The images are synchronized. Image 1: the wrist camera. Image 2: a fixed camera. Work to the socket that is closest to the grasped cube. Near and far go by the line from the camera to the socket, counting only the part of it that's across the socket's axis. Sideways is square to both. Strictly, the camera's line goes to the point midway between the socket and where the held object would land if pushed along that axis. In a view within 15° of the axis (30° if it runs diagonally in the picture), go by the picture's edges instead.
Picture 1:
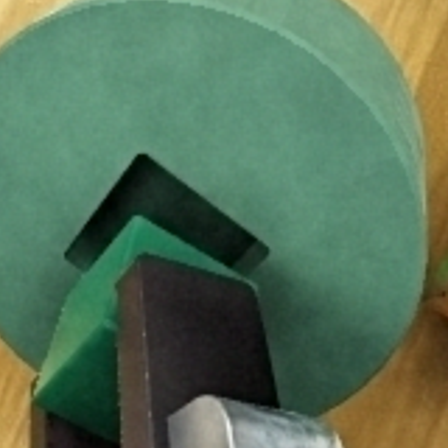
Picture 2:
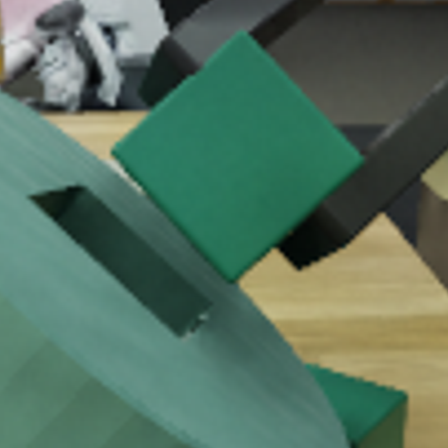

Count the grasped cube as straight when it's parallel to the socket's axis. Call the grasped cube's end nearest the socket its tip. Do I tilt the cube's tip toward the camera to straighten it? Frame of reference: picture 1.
No.
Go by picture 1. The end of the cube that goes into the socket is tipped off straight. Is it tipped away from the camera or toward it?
toward
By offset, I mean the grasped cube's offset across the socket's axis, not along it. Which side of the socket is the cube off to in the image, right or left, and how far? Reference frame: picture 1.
Right, 2.8 mm
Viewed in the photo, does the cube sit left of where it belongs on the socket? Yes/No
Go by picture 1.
No
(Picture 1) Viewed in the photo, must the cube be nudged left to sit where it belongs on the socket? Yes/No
Yes
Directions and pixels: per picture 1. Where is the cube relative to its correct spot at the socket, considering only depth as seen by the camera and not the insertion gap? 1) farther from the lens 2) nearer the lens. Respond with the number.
1
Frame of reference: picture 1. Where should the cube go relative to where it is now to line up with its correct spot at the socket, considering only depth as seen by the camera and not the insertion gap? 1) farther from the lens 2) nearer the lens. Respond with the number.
2
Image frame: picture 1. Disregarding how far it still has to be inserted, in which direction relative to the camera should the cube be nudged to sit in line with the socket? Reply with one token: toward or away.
toward
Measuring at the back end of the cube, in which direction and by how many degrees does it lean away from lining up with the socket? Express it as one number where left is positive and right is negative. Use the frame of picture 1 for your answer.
-10°
